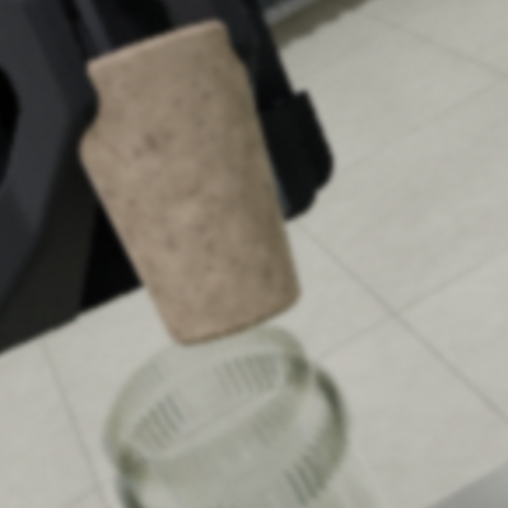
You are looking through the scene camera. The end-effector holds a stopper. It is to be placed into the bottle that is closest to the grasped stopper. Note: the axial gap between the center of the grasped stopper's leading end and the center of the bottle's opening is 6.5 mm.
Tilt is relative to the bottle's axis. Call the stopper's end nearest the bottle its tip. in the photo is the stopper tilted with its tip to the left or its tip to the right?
left
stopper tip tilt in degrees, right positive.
-8
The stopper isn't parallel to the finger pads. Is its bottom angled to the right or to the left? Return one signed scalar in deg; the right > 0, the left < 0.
-3
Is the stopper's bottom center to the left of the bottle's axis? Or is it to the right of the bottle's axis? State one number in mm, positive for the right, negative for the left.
8.3
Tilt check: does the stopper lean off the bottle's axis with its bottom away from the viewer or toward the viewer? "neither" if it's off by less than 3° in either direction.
toward
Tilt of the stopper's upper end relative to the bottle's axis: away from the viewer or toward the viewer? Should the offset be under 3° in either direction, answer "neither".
away
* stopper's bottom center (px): [238, 321]
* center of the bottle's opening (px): [197, 387]
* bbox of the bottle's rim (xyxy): [117, 330, 279, 450]
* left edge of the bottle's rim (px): [118, 429]
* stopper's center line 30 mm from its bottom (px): [149, 81]
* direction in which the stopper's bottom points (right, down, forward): [0.34, 0.92, 0.19]
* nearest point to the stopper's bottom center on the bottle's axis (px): [175, 347]
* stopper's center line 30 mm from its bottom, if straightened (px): [126, 105]
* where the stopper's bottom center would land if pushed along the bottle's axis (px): [259, 361]
